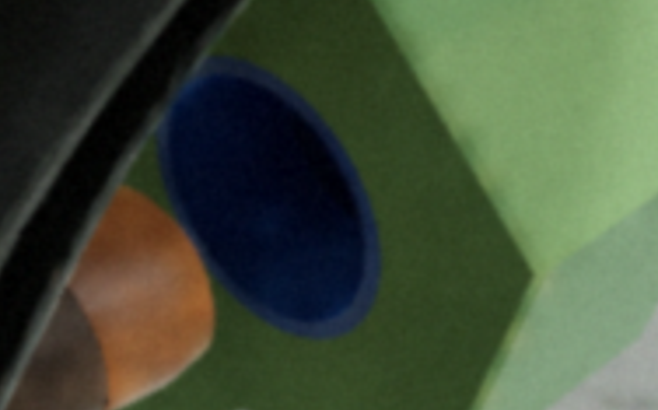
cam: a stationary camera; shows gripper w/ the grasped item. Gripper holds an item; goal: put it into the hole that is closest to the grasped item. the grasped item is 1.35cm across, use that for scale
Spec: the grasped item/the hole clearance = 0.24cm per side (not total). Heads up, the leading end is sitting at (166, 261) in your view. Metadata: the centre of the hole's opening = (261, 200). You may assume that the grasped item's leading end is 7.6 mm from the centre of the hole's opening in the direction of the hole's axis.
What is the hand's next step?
Shift the item 2 mm towards the camera. Then guide it straight in.
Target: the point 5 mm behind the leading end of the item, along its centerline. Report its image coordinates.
(109, 295)
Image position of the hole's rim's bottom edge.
(333, 318)
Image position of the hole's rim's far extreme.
(198, 239)
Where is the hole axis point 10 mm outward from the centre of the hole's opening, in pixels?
(150, 268)
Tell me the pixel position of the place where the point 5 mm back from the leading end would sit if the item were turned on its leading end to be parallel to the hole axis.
(110, 296)
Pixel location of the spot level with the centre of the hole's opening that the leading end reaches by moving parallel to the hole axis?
(249, 211)
